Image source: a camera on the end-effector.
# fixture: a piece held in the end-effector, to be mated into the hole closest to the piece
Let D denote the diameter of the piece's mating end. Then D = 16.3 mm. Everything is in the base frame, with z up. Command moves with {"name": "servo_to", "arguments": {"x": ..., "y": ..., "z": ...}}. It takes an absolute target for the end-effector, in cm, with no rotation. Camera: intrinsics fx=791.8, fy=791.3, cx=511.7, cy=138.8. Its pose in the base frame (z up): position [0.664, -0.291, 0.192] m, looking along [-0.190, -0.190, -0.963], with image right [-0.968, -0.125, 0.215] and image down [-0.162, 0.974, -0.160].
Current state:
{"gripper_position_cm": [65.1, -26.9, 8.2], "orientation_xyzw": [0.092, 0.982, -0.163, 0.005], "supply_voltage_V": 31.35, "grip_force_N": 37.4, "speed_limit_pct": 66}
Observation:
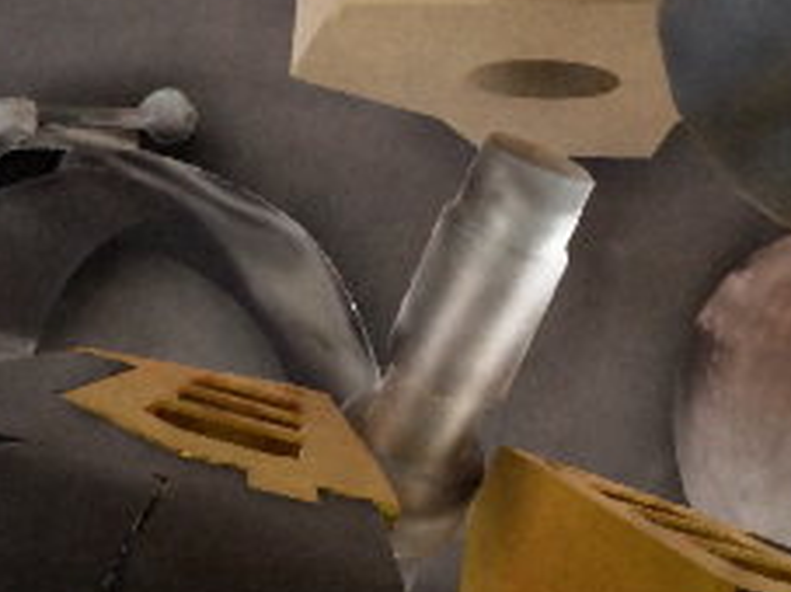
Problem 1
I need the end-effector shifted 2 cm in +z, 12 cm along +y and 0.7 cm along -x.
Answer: {"name": "servo_to", "arguments": {"x": 64.4, "y": -14.9, "z": 10.2}}
